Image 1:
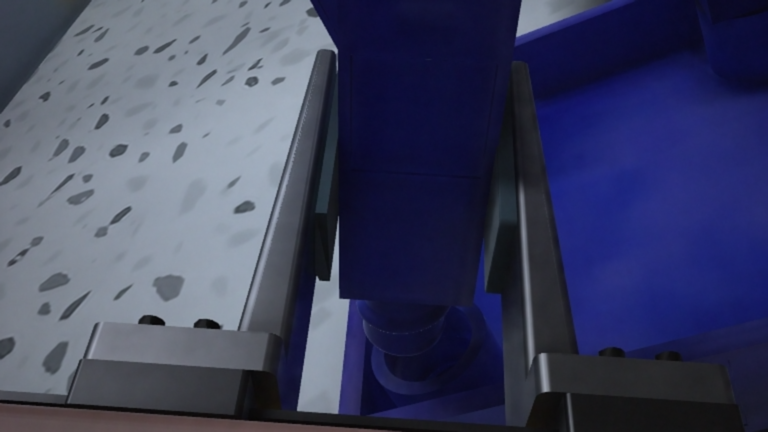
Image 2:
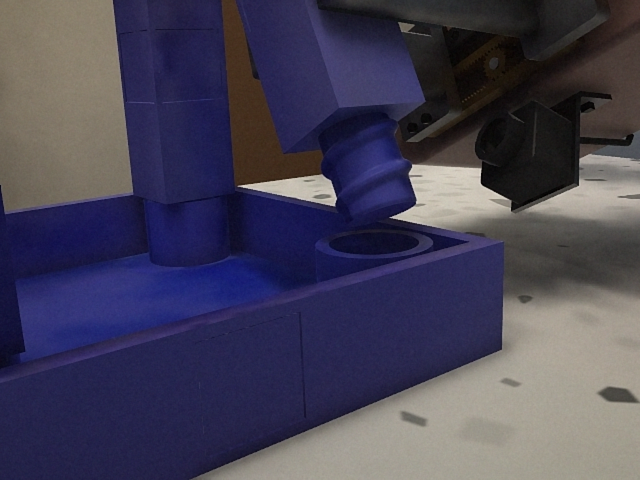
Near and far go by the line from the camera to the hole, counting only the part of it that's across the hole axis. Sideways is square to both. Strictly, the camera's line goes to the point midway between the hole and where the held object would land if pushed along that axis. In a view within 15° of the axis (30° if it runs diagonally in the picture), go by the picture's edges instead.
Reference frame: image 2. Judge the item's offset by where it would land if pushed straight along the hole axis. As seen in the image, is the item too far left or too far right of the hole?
Too far right
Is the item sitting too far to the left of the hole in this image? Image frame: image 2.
No
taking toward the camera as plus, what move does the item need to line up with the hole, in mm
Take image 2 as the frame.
-2.2 mm
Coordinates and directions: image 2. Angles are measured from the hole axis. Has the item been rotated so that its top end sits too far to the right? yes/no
no
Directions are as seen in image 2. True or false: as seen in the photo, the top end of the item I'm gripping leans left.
True
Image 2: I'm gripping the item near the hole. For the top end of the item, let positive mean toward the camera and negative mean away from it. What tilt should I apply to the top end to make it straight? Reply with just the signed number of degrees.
22
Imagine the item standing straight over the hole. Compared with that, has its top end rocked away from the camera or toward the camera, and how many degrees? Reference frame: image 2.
Away from the camera, 22 degrees.
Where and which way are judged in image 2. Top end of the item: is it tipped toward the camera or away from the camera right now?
away
